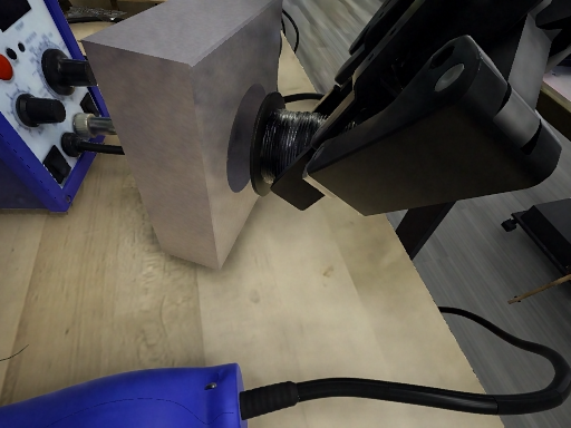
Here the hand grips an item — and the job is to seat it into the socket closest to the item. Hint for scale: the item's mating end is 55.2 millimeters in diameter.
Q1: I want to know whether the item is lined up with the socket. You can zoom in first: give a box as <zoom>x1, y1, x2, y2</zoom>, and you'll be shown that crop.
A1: <zoom>140, 10, 340, 210</zoom>
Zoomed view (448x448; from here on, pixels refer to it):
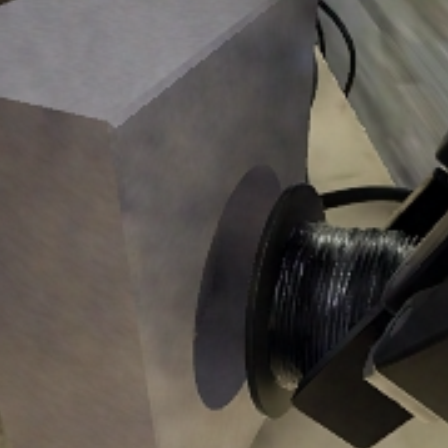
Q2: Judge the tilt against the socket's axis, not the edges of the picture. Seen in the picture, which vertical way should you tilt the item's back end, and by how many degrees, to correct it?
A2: Down, 5°
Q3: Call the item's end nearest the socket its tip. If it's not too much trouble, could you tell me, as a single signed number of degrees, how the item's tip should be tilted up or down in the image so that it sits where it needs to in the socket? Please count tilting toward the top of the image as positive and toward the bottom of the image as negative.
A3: +5°
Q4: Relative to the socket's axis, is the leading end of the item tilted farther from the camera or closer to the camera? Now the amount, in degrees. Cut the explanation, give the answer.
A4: Farther, 4°
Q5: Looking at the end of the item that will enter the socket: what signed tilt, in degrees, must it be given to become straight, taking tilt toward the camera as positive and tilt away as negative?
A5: 4°
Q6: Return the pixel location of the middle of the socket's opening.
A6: (244, 293)
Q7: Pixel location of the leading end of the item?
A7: (287, 304)
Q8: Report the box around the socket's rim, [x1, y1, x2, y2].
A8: [193, 164, 284, 409]
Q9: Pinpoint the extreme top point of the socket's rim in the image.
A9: (271, 167)
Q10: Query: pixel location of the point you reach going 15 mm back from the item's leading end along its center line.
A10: (348, 314)
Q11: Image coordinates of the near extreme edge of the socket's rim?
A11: (200, 281)
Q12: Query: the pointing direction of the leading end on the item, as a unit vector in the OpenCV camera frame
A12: [-0.96, -0.20, 0.21]
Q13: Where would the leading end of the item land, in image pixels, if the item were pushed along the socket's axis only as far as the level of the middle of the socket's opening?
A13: (244, 293)
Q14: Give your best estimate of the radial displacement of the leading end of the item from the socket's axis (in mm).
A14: 0 mm
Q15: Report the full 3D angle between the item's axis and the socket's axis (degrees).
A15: 6°
